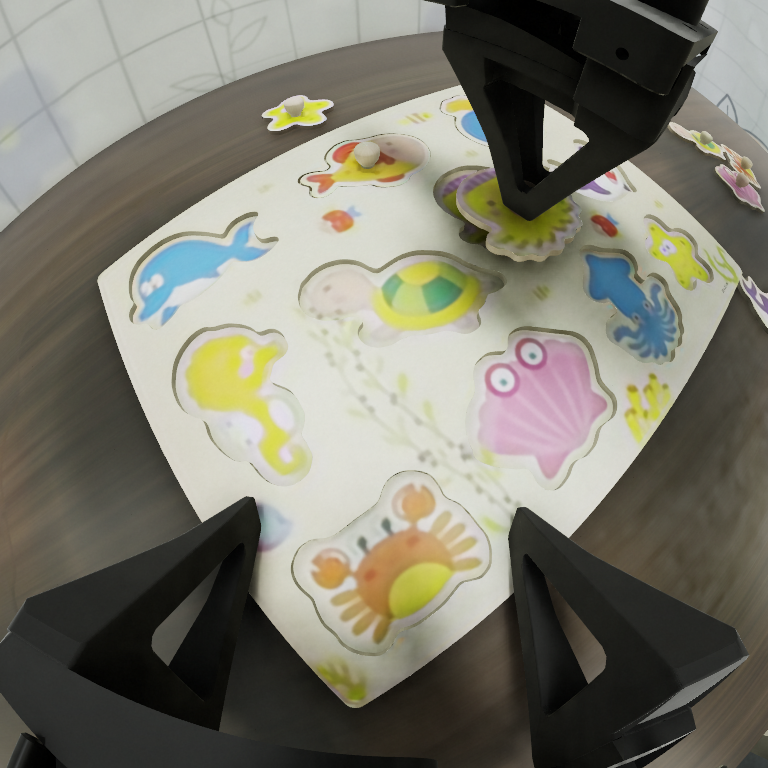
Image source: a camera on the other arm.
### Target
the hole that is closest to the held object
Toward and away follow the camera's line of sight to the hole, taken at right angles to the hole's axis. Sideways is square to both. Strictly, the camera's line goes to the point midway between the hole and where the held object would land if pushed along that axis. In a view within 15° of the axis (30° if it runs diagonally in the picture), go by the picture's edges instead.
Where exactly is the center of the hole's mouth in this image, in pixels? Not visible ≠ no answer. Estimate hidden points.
(495, 204)
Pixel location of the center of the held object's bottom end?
(520, 212)
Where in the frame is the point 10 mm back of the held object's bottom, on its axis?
(525, 195)
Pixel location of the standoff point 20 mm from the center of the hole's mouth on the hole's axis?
(505, 172)
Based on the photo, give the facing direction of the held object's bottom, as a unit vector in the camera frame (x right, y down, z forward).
[0.08, 0.37, 0.92]
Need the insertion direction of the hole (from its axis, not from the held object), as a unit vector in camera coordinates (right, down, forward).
[0.01, 0.34, 0.94]
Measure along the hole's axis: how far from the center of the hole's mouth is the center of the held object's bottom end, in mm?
8 mm
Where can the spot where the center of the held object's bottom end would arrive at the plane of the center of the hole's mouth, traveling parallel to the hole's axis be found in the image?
(516, 224)
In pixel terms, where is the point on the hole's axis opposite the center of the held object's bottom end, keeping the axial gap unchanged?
(499, 192)
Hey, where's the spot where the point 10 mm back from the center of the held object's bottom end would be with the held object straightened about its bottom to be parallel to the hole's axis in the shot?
(526, 196)
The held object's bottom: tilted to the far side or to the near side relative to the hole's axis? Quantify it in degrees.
0°
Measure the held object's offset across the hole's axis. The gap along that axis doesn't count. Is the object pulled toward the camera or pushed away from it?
pulled
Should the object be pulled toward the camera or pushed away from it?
pushed
